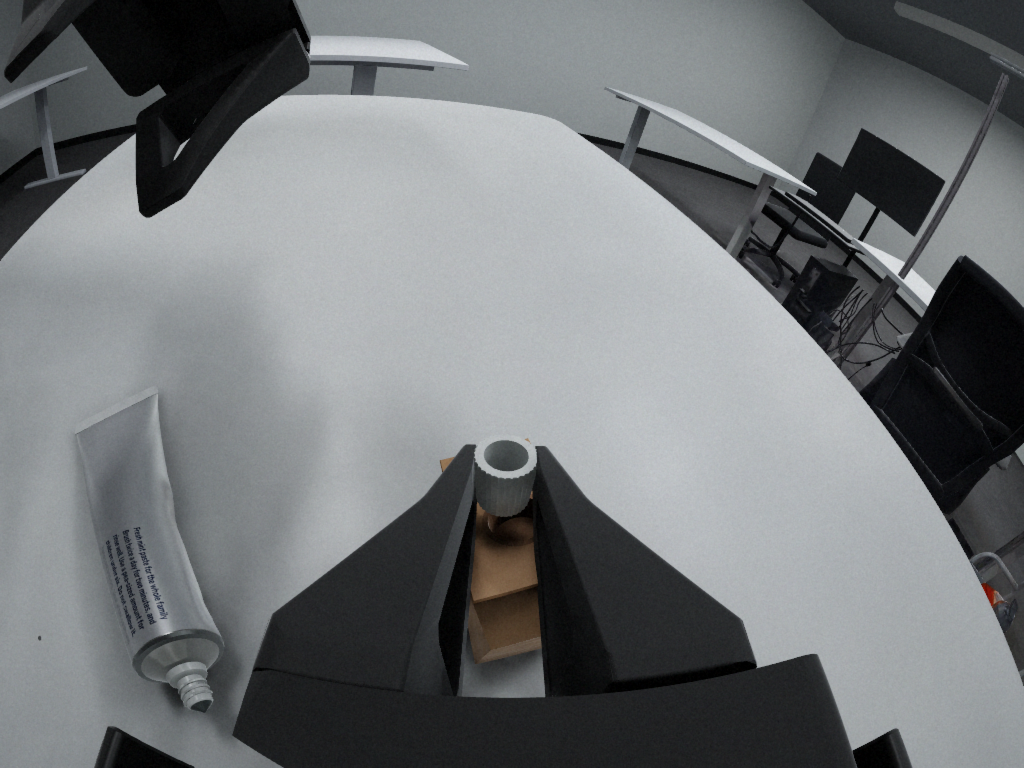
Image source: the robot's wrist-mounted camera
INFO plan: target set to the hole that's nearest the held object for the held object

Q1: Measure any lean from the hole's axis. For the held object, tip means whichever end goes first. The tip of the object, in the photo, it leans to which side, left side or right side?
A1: left

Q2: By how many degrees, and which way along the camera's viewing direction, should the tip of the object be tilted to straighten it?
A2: 3° toward the camera

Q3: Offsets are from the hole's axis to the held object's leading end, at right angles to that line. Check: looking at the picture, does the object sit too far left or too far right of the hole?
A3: Too far left

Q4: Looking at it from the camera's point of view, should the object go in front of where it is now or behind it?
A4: front

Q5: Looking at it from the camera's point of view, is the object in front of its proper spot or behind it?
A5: behind

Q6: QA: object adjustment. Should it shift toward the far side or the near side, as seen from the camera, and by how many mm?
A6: Near side, 0.8 mm
